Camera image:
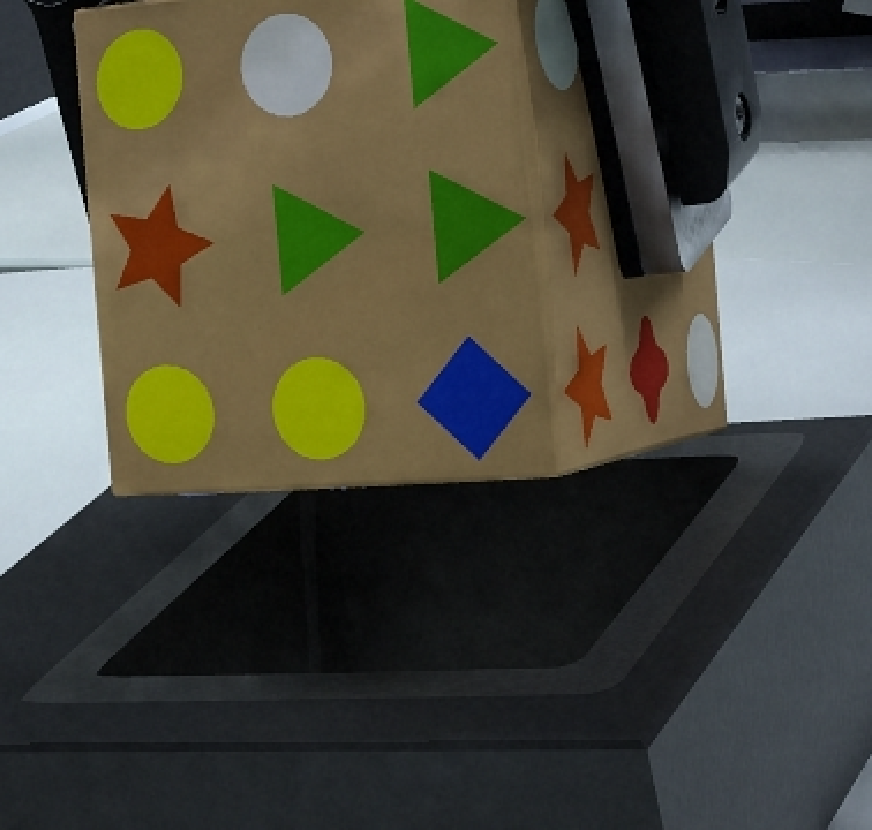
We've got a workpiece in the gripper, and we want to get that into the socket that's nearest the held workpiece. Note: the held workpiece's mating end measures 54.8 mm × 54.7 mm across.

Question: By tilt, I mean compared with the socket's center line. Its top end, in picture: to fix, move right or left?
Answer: left
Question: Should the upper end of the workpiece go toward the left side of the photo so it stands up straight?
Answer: Yes
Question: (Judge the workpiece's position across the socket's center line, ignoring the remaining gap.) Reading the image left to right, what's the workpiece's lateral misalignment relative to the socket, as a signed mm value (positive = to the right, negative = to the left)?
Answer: +3 mm
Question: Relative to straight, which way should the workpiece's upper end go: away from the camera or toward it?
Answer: Its upper end should go toward the camera.
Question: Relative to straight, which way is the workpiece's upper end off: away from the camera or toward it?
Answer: Its upper end is off away from the camera.
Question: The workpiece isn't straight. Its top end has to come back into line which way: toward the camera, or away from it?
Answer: toward
